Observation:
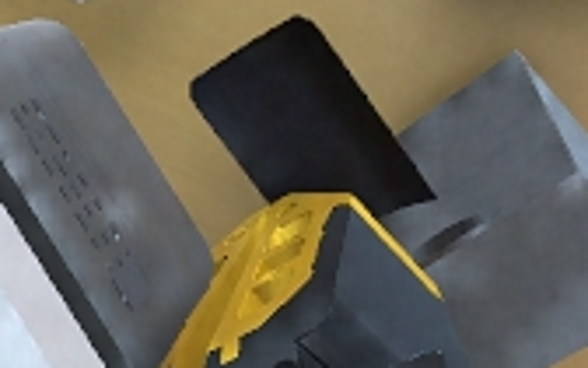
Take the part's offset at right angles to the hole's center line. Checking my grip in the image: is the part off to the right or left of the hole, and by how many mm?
Left, 8.6 mm
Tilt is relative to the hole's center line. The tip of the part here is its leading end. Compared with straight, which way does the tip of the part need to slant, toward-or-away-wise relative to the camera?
Toward the camera
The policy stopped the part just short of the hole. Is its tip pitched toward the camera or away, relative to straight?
Its tip is pitched away from the camera.
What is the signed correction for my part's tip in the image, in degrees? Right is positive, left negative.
6°
